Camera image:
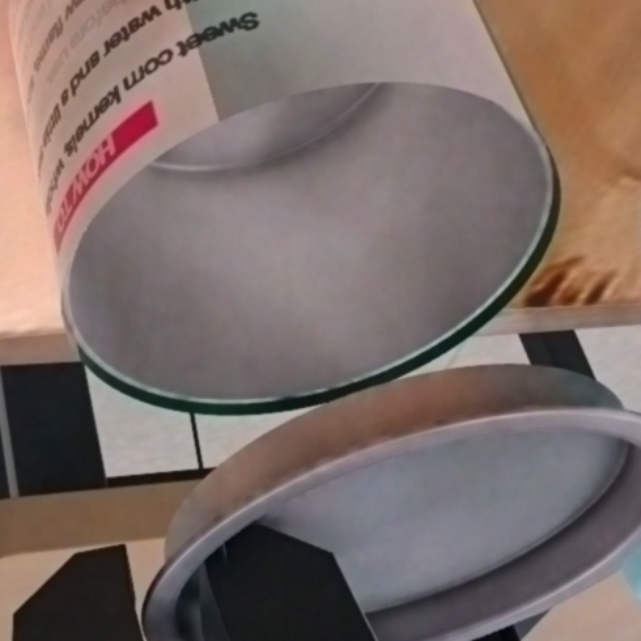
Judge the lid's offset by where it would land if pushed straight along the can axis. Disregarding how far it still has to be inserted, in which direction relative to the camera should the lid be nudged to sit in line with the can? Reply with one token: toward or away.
toward

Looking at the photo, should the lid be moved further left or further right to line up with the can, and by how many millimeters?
Further left, 0.7 mm

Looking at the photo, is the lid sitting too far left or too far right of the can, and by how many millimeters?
Too far right, 0.7 mm

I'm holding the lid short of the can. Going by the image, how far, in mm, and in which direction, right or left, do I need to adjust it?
0.7 mm, left
